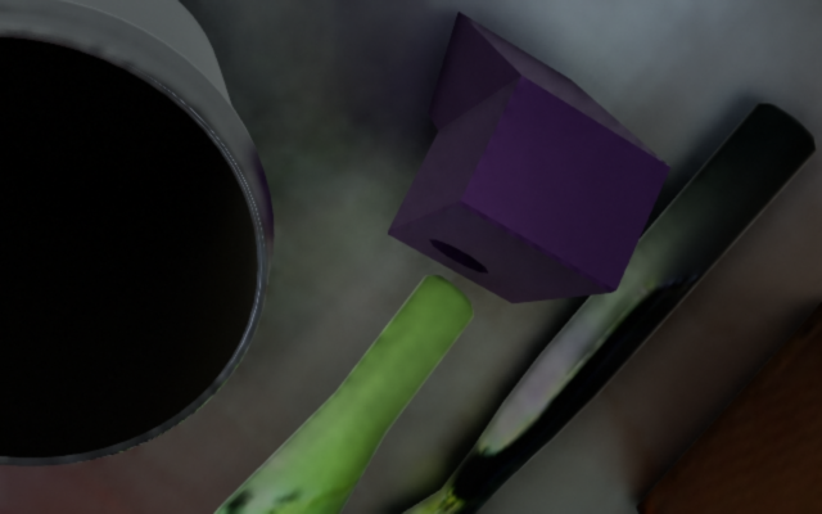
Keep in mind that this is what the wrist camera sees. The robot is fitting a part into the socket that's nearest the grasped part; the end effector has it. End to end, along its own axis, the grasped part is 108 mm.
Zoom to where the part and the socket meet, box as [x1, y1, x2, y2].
[190, 110, 550, 470]
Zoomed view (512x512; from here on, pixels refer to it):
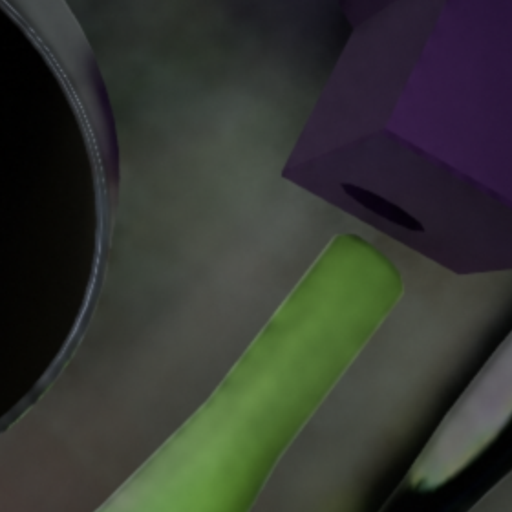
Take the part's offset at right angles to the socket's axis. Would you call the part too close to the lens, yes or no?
No
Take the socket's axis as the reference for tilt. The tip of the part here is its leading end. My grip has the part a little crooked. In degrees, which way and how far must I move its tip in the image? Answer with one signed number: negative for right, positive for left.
12°
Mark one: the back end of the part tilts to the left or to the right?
left
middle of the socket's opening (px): (382, 207)
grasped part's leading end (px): (379, 251)
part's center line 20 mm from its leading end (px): (282, 378)
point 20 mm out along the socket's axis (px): (311, 355)
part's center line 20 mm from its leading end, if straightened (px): (310, 395)
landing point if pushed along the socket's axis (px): (392, 225)
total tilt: 12°
